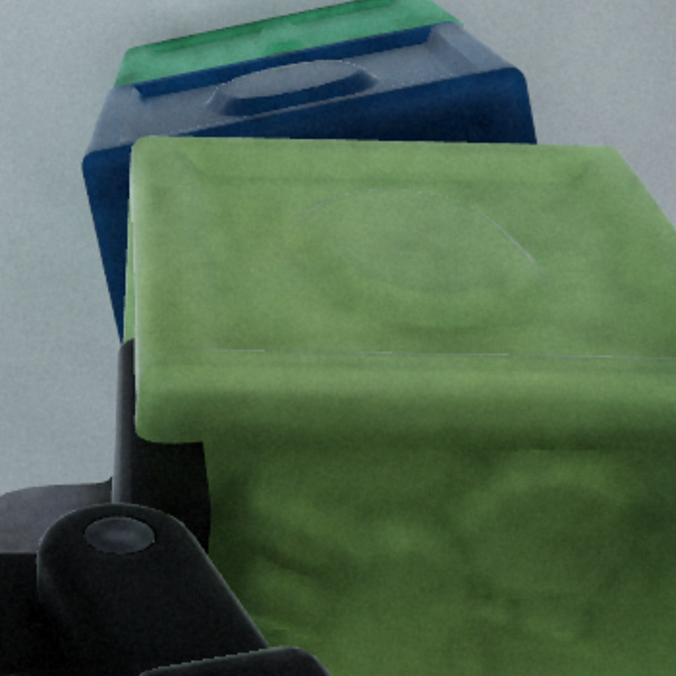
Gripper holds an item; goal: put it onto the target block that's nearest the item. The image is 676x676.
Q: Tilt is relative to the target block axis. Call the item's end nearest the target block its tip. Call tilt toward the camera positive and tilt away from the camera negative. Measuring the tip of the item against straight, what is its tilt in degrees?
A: +12.1°
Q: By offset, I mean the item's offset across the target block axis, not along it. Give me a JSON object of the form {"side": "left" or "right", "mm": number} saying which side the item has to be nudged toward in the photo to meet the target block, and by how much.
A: {"side": "left", "mm": 0.8}
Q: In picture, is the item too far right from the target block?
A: Yes
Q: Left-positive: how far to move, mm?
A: 0.8 mm
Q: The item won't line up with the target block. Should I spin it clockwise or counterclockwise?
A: Spin it 13.9° counterclockwise.
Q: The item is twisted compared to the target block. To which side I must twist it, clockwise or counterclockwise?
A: Counterclockwise
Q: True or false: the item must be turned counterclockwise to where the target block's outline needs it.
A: True
